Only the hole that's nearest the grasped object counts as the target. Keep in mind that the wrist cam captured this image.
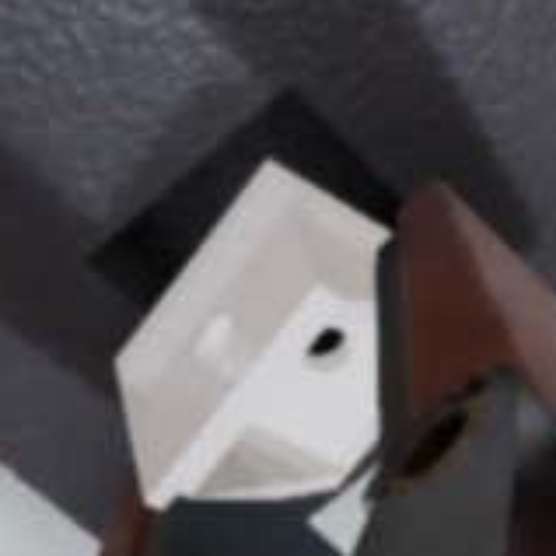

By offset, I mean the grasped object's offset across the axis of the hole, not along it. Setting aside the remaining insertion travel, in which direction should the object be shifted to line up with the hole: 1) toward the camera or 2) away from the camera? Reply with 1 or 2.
1
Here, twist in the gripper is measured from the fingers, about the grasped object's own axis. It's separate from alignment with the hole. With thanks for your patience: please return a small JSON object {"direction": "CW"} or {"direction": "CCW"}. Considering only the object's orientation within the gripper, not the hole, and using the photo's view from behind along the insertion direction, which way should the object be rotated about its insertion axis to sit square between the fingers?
{"direction": "CW"}
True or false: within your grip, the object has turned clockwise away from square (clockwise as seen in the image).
False
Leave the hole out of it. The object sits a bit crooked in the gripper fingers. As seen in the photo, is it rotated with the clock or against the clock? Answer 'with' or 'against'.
against
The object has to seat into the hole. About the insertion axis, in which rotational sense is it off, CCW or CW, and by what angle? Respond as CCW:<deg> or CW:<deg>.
CCW:13
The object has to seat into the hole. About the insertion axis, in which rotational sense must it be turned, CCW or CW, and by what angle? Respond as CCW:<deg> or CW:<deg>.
CW:13
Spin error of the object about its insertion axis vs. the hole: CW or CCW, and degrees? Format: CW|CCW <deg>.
CCW 13
